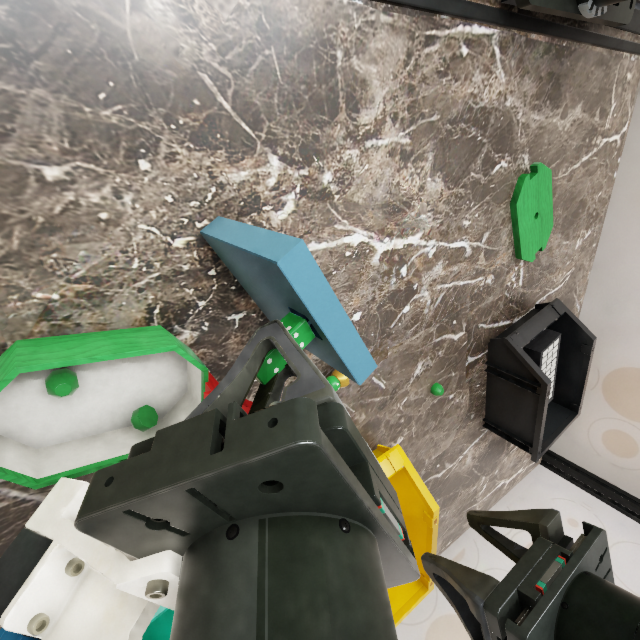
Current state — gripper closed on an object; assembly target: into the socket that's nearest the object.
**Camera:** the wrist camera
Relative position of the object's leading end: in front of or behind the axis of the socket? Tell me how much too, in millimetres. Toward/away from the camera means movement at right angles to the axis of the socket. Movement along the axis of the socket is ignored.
Unclear from this view: somewhere between 9.0 mm in front and 1.0 mm behind. A closer look or another angle would help.
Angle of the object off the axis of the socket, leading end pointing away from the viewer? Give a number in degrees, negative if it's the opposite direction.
5.7
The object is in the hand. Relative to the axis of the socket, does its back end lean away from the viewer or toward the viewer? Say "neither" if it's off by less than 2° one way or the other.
toward
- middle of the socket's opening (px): (304, 323)
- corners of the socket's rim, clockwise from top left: (286, 305), (306, 316), (323, 341), (303, 329)
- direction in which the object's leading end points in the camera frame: [0.67, -0.66, 0.34]
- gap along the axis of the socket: 1.6 mm
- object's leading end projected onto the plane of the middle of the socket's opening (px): (305, 321)
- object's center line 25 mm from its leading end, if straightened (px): (267, 358)
